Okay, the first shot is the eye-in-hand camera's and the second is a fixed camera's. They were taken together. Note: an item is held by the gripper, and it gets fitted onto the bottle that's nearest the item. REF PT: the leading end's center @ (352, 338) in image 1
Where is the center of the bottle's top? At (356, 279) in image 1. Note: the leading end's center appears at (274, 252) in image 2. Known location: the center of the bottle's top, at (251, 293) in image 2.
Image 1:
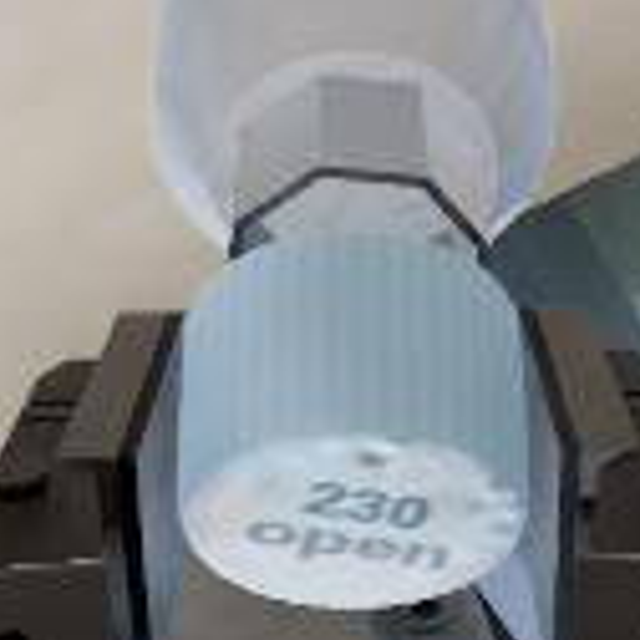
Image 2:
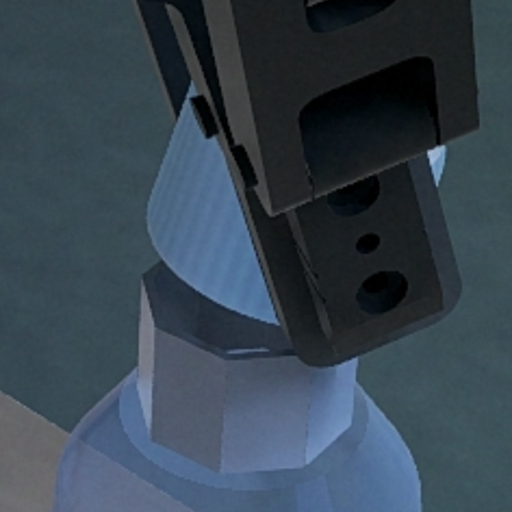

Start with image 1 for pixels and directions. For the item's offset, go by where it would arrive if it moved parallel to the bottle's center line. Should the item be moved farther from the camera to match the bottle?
No
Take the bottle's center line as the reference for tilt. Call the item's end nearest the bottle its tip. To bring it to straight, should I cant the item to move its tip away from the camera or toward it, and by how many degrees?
Tip away from the camera, 13°
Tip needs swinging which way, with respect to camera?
Away from the camera.
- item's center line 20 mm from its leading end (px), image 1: (352, 508)
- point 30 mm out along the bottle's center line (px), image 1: (361, 483)
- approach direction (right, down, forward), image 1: [-0.01, -0.57, 0.82]
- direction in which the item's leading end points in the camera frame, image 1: [0.00, -0.75, 0.67]
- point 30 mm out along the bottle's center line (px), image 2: (264, 97)
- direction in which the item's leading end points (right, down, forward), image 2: [-0.31, 0.80, 0.52]
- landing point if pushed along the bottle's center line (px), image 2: (271, 293)
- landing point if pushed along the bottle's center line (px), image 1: (351, 298)
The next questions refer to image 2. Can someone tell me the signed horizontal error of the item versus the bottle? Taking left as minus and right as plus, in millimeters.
+3 mm
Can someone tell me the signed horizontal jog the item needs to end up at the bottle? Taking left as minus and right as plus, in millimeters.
-3 mm
